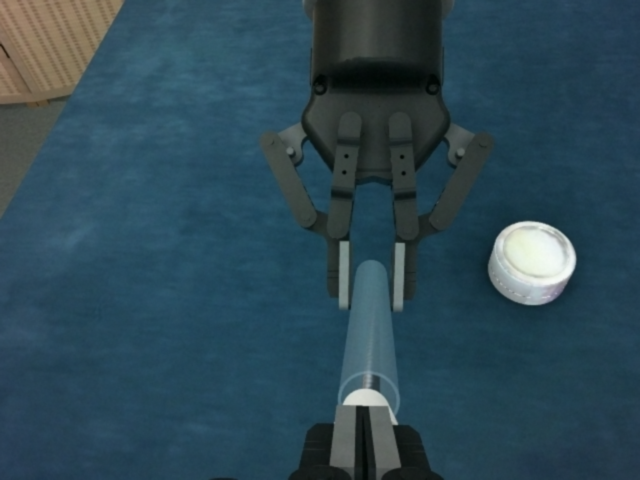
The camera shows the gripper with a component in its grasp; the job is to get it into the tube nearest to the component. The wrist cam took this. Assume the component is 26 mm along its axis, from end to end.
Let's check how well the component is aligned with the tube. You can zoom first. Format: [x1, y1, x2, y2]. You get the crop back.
[310, 320, 430, 440]
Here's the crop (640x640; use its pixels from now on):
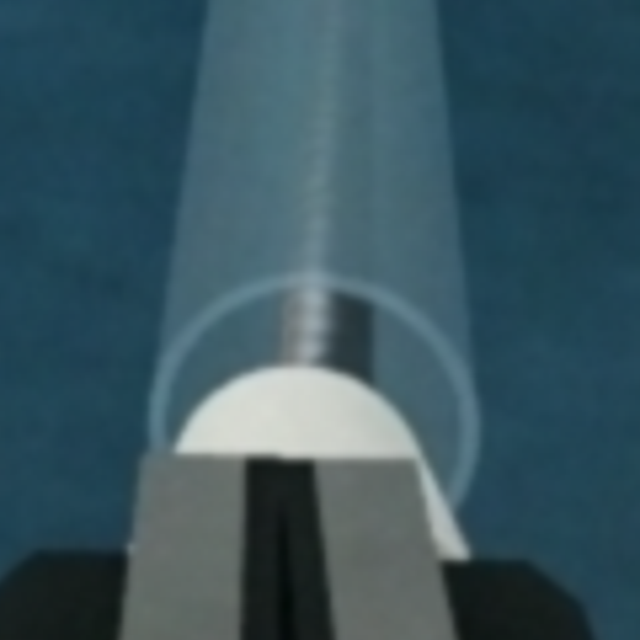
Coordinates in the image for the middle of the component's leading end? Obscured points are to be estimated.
(297, 488)
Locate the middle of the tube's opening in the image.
(313, 432)
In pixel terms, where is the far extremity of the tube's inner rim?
(311, 569)
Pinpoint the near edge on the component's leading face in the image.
(299, 360)
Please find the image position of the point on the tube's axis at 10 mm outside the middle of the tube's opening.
(312, 504)
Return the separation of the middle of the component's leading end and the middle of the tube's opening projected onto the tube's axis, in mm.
14.4
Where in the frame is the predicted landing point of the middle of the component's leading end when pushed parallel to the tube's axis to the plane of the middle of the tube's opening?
(299, 385)
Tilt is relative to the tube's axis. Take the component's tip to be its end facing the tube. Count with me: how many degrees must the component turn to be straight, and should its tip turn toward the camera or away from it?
5 degrees, toward the camera.
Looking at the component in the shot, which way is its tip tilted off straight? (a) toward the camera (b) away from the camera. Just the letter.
b
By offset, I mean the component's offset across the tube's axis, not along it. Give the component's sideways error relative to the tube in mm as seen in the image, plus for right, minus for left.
-0.9 mm
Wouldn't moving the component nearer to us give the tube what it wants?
No
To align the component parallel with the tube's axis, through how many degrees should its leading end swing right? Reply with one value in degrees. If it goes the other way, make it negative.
1
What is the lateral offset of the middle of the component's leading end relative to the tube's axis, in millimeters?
3.2
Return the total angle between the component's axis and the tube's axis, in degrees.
5
